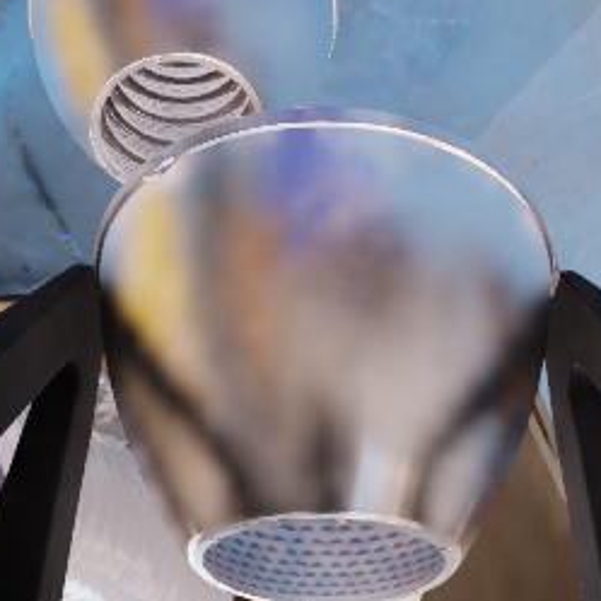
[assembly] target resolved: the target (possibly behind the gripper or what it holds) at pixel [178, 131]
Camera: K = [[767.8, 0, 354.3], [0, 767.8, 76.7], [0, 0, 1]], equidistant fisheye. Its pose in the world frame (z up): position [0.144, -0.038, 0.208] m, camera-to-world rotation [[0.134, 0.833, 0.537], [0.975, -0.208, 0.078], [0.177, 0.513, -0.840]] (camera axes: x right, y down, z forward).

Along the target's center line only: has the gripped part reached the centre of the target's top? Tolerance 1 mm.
No
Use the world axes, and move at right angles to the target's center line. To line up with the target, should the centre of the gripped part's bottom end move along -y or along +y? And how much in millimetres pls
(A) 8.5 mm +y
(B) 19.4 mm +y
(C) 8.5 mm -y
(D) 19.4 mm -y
D
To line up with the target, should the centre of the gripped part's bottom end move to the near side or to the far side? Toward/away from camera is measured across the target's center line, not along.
Near side
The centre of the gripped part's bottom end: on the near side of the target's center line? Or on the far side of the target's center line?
Far side
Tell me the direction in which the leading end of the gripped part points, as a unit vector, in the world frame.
[0.00, 0.16, -0.99]
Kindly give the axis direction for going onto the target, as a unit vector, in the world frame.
[0.00, 0.00, -1.00]
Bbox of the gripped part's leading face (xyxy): [95, 104, 554, 417]
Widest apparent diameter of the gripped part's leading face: 459 px
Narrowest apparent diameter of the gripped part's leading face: 312 px
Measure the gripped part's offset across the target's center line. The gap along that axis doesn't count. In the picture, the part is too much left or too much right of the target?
Too much right
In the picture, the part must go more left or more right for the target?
More left
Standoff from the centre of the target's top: 31.7 mm
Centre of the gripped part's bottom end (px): (324, 295)
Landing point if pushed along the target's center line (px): (299, 170)
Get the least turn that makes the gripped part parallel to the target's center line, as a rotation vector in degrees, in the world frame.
[-9, 0, 0]
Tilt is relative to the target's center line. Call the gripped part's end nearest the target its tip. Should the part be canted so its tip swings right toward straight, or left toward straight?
Left
